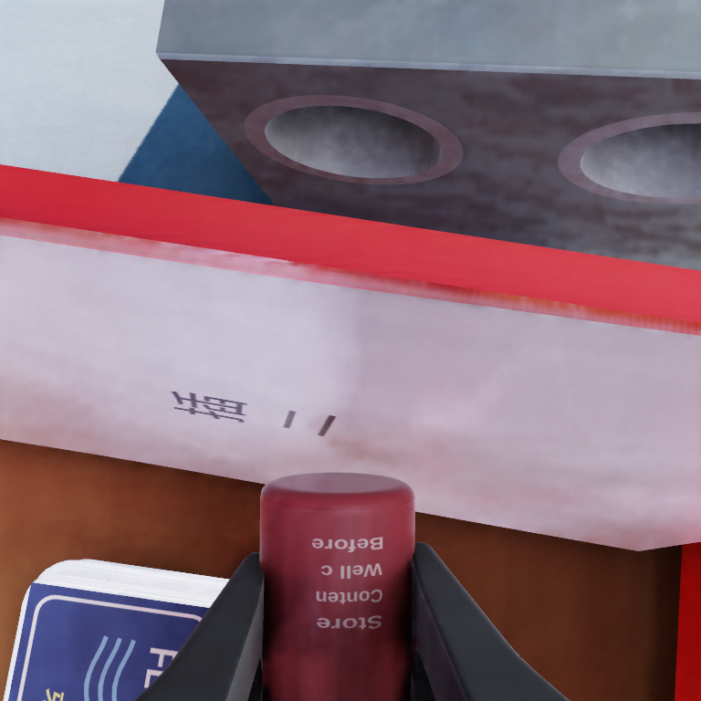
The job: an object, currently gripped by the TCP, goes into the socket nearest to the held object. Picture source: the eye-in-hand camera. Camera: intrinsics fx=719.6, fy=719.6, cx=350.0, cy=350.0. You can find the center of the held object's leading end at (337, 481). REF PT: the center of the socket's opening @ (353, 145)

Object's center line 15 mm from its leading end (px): (336, 584)
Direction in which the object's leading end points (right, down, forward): [0.01, -1.00, 0.01]
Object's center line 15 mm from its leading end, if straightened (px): (323, 586)
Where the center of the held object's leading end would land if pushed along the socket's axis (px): (381, 149)
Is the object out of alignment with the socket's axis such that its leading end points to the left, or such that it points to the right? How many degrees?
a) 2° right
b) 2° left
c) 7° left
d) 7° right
c
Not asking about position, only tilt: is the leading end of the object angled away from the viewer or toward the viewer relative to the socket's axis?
Toward
